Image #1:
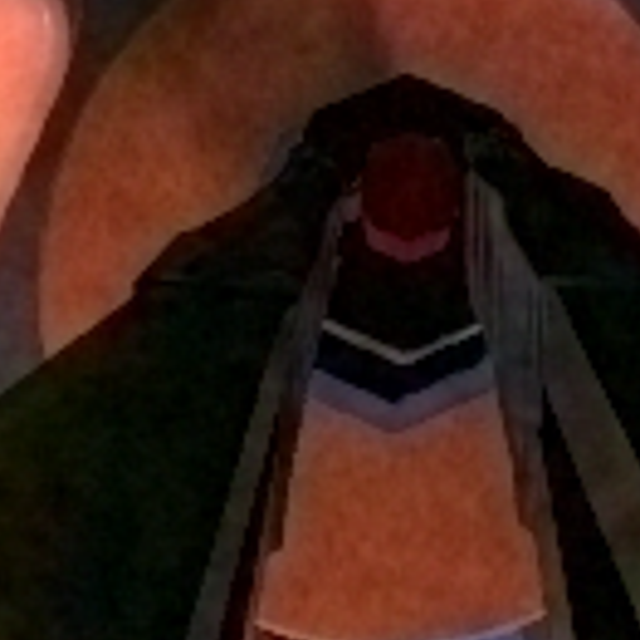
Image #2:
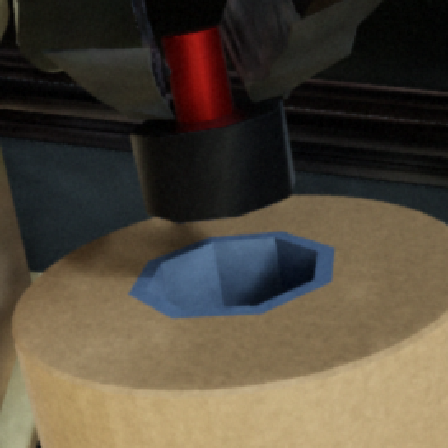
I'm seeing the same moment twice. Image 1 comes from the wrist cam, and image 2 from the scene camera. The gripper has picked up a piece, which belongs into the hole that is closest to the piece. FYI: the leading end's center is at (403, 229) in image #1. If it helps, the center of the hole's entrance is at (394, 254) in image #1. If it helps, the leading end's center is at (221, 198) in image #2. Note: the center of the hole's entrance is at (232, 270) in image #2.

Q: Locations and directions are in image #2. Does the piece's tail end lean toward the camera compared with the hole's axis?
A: No

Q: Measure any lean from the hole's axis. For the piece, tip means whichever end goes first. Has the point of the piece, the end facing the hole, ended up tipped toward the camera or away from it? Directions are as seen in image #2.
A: Toward the camera

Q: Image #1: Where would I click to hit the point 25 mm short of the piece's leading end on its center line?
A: (410, 191)

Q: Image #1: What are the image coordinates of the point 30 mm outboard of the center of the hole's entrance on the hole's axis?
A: (404, 231)

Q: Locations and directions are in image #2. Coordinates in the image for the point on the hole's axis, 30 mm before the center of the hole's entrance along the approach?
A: (203, 100)

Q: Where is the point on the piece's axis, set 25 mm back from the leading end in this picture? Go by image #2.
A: (194, 51)

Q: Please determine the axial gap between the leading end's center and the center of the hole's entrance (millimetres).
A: 12.7 mm

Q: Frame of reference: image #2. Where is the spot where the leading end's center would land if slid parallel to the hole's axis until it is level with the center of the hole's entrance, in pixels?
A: (233, 266)

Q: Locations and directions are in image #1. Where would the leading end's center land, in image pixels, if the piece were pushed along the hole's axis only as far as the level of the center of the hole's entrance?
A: (399, 239)
